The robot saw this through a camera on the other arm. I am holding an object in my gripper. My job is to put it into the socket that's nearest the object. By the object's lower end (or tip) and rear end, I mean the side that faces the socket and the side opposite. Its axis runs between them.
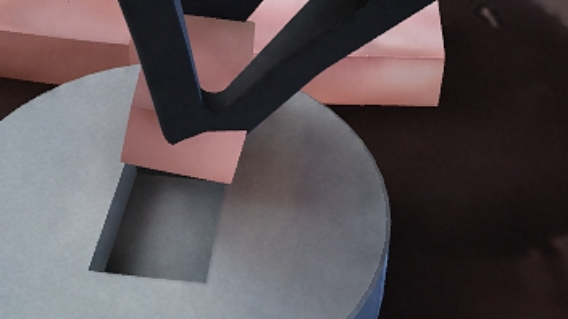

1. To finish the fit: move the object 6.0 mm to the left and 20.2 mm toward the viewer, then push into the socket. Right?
Not yet. Swing the object's rear end 13 degrees to the left, pivoting on its lower end. Twist it 4 degrees clockwise, as seen from its rear end. Then make that move, and push it straight in.
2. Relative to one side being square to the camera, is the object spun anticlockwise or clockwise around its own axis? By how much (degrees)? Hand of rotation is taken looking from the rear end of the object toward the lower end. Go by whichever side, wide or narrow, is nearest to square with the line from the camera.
Anticlockwise, 3 degrees
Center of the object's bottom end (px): [184, 119]
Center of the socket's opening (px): [165, 207]
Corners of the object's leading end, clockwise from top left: [143, 57], [241, 78], [229, 188], [119, 165]
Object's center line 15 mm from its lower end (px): [195, 72]
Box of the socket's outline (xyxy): [87, 140, 234, 283]
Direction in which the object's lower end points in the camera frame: [-0.24, 0.70, 0.68]
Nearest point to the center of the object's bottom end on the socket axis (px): [163, 185]
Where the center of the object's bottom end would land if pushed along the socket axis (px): [185, 142]
